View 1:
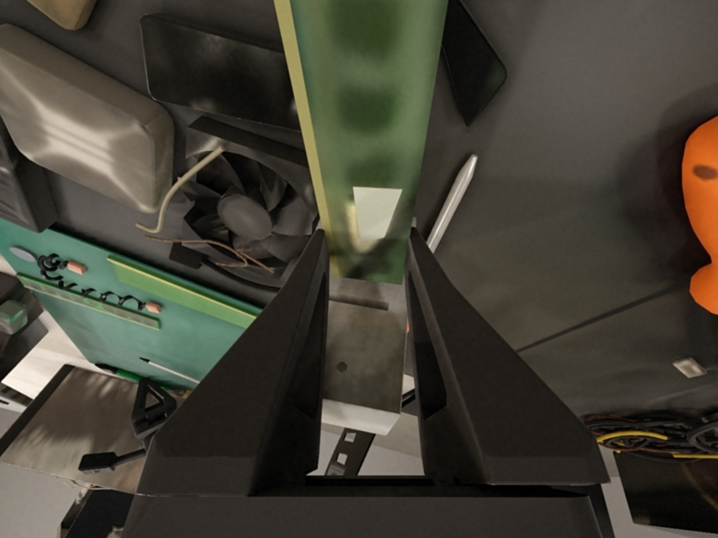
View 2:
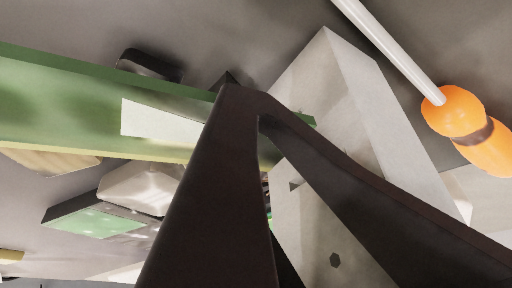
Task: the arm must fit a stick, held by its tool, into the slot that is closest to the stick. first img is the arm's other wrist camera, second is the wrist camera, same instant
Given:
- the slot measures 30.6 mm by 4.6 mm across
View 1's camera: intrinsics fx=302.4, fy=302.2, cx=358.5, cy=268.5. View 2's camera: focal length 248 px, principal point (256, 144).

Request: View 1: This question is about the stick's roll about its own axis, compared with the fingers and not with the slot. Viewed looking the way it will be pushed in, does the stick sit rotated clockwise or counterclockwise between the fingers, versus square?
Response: clockwise

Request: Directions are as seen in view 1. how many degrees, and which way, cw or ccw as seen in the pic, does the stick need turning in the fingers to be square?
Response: 10° ccw

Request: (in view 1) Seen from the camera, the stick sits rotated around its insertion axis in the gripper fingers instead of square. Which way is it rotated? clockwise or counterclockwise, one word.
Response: clockwise

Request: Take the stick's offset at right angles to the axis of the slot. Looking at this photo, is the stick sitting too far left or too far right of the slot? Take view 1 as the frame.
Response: It's sitting too far right.

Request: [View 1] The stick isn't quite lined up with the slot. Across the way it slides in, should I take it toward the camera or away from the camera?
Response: toward

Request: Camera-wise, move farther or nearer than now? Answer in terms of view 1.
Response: Nearer

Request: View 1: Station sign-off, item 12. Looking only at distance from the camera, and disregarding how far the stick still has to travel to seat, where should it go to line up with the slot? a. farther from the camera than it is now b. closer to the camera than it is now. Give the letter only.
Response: b

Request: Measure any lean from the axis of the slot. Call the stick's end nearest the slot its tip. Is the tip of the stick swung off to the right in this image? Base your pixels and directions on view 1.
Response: Yes.

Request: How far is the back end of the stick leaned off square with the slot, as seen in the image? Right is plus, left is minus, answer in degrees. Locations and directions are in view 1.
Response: -5°

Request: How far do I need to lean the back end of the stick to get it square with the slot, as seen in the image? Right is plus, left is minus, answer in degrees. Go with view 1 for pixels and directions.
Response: 5°

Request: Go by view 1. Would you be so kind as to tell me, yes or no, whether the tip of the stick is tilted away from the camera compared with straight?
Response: Yes

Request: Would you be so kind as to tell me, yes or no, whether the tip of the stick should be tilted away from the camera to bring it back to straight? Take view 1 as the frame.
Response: No

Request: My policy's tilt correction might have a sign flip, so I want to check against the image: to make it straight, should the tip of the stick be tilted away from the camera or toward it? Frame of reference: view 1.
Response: The tip should be tilted toward the camera.
